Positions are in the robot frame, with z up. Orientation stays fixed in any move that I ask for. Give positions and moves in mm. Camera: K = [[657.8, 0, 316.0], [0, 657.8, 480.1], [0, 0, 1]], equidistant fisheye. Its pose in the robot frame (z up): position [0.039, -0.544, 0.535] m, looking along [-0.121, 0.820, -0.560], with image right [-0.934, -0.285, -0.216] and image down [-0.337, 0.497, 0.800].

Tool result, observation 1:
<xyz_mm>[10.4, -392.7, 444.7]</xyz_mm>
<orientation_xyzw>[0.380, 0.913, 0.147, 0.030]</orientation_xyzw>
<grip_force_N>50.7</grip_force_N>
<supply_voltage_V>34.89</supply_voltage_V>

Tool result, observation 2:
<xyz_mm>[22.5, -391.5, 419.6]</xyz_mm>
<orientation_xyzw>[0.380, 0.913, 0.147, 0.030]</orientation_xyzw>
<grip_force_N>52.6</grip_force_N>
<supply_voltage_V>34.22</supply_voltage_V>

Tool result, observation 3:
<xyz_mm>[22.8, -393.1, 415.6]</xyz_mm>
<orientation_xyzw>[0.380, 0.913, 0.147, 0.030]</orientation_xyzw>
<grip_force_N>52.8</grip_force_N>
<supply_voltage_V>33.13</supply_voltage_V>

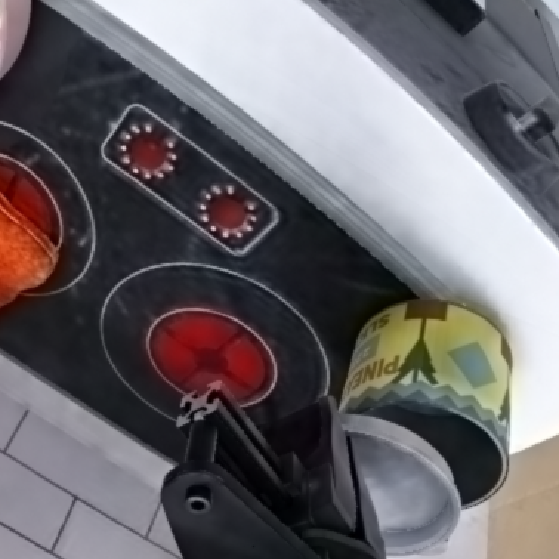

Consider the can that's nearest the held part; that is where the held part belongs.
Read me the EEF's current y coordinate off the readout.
-393.1
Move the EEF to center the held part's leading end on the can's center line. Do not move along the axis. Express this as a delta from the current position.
[-18.0, 3.6, 0.0]
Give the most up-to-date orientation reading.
[0.380, 0.913, 0.147, 0.030]
